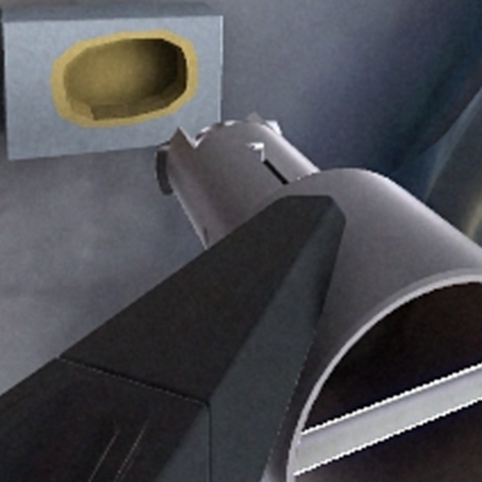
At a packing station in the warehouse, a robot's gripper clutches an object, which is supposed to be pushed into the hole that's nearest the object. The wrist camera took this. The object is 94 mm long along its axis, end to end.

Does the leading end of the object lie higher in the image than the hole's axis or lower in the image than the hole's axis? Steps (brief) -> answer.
Leading end at [218, 154], hole at [127, 78]
Gap along the axis ≈ 28.6 mm
Pushed straight in, it lands at [192, 117]
Its miss has a component of 45.5 px toward the bottom of the picture
Scale that way ≈ 3.29 px/mm
Offset = 45.5 / 3.29 = 13.8 mm
=> lower
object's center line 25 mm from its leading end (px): [251, 195]
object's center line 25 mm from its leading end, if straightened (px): [248, 197]
